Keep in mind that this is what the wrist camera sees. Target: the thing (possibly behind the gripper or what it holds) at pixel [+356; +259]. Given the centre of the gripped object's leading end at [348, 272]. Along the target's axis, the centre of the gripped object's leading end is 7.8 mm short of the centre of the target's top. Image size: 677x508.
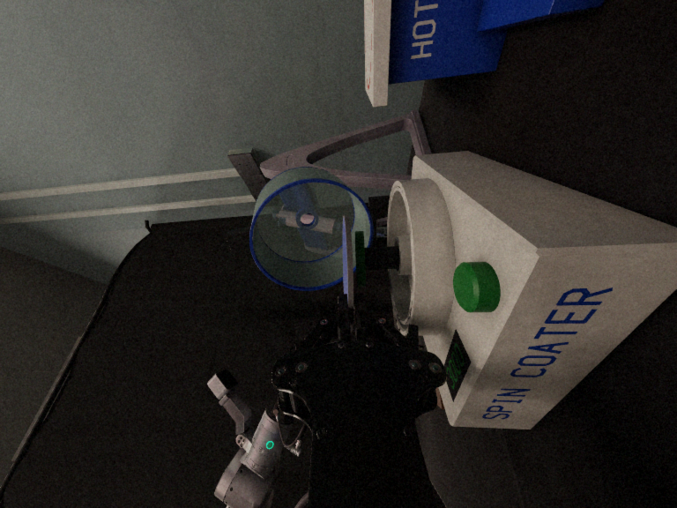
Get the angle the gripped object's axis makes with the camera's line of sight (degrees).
87°

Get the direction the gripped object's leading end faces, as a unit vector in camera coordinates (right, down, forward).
[1.00, -0.03, 0.01]

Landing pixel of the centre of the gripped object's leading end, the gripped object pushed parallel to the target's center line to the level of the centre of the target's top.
[356, 272]

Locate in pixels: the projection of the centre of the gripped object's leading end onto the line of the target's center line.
[348, 259]

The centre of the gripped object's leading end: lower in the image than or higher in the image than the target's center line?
lower

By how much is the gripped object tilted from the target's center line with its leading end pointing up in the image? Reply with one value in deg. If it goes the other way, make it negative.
-1

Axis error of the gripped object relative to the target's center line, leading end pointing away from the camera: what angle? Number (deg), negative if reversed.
+7

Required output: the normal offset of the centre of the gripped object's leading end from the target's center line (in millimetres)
12.8 mm
